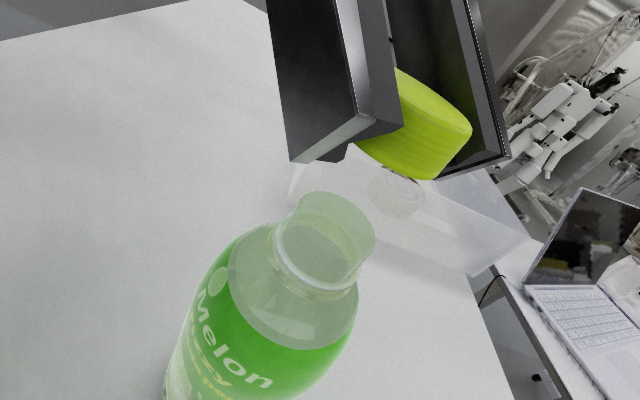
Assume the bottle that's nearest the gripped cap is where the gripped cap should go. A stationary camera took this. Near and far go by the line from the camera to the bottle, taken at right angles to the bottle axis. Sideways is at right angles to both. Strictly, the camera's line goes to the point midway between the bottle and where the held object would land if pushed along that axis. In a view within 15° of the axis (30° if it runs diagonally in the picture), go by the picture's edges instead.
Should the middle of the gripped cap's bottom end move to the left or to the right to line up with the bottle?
Right
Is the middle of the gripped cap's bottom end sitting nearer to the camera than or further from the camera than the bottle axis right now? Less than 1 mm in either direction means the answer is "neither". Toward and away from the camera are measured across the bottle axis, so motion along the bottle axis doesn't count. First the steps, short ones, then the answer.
Lower end at (386, 138), bottle at (337, 222)
Gap along the axis ≈ 26.7 mm
Pushed straight on, it lands at (336, 209)
Its miss has a component of 10.2 px further from the camera
Scale that way ≈ 2.03 px/mm
Offset = 10.2 / 2.03 = 5.0 mm
=> Further
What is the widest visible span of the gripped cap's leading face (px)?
124 px
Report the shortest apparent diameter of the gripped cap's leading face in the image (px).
41 px
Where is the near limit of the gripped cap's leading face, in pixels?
(371, 157)
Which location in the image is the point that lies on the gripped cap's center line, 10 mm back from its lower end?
(411, 102)
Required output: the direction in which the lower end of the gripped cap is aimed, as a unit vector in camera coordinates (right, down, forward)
[-0.44, 0.69, 0.58]
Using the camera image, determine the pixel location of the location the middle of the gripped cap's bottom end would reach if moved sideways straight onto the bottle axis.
(391, 150)
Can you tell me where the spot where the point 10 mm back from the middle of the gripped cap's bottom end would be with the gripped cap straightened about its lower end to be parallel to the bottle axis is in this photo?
(411, 103)
